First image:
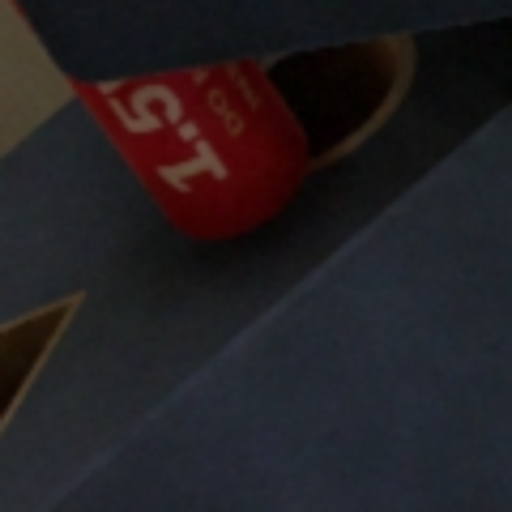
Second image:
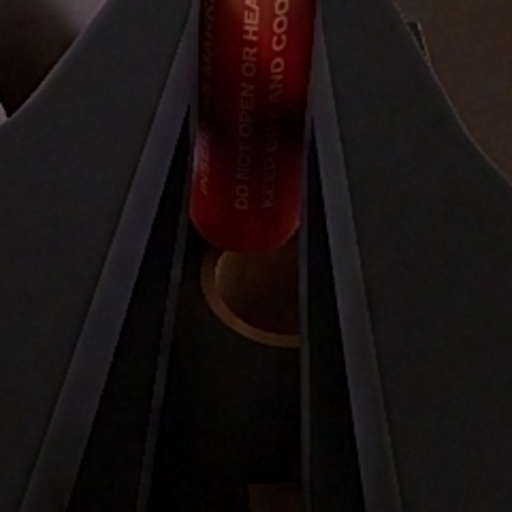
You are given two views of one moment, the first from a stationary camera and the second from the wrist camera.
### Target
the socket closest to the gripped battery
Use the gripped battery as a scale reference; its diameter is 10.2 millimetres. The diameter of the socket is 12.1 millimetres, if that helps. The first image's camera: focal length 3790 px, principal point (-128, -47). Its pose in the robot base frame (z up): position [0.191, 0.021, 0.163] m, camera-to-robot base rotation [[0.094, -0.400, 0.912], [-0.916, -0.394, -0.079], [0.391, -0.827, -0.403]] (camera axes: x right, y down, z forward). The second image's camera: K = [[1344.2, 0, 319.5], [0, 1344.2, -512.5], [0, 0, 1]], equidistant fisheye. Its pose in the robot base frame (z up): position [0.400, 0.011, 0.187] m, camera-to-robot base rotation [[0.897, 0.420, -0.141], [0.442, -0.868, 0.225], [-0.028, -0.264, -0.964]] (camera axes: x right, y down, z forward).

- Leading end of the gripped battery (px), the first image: (240, 181)
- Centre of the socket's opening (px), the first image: (314, 97)
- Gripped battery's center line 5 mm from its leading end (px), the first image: (204, 130)
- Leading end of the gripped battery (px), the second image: (245, 214)
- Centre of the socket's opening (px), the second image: (283, 281)
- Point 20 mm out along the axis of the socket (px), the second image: (322, 137)
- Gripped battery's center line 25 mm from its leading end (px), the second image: (256, 24)
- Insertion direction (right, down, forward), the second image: [-0.17, 0.93, 0.32]
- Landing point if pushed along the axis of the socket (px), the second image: (244, 218)
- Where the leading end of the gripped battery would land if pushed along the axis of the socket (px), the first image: (245, 188)
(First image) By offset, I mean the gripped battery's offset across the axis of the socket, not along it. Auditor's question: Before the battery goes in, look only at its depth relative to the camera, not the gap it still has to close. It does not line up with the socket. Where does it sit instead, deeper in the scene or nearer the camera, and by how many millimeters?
Nearer the camera, 3.9 mm
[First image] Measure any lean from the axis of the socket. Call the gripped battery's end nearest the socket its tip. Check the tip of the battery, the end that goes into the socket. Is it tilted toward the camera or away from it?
Away from it
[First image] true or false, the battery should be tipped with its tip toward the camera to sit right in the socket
true
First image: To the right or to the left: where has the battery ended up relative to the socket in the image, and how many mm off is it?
To the left, 7.0 mm
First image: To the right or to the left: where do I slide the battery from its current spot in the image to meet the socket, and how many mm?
To the right, 7.0 mm
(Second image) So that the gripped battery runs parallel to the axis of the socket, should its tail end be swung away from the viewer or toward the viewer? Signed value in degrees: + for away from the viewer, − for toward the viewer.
+2
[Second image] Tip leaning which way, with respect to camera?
Away from the camera.
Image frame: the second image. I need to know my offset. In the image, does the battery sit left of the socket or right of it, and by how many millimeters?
Left of it, 4.8 mm
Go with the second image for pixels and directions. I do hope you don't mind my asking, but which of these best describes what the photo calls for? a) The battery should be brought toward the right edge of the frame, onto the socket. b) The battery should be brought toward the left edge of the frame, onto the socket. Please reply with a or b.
a
